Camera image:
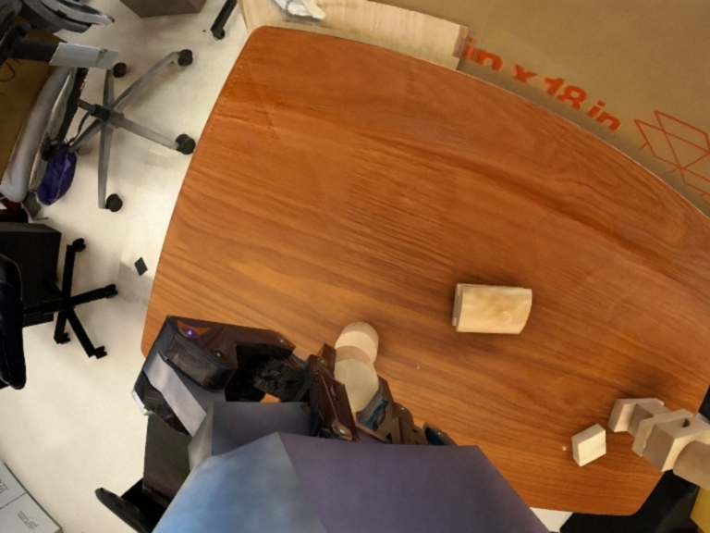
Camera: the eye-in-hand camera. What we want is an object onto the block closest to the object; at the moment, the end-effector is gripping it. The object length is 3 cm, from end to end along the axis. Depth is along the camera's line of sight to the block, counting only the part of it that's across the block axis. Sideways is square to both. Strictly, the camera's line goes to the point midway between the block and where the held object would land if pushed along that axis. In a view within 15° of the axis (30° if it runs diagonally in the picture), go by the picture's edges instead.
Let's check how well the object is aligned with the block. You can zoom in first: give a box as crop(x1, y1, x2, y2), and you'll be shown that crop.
crop(290, 300, 390, 400)
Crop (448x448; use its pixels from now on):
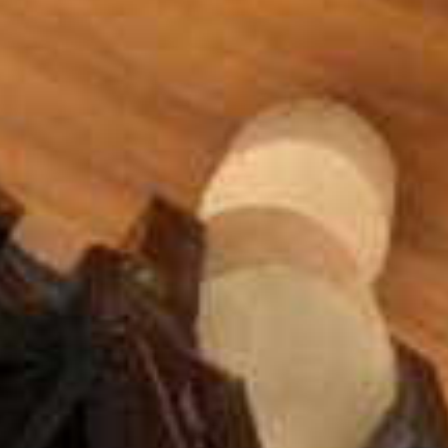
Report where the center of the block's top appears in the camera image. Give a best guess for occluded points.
[292, 232]
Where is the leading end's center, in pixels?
[258, 312]
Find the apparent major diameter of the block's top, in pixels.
192 px
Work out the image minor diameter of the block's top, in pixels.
180 px
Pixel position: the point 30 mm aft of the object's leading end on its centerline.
[264, 392]
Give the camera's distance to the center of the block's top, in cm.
22.7 cm
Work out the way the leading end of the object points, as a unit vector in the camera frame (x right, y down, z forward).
[-0.04, 0.01, 1.00]
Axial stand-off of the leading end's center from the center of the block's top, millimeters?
35.6 mm
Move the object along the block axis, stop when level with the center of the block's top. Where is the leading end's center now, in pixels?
[290, 232]
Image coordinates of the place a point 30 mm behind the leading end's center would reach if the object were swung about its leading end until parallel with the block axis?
[220, 404]
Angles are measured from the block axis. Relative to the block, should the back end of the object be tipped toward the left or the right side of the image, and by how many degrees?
Toward the left side, 7 degrees
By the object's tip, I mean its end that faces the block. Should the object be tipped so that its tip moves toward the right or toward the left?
Its tip should move toward the right.
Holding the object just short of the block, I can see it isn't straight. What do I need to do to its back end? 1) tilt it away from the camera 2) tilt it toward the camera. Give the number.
1
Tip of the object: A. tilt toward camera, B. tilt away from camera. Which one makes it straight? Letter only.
A
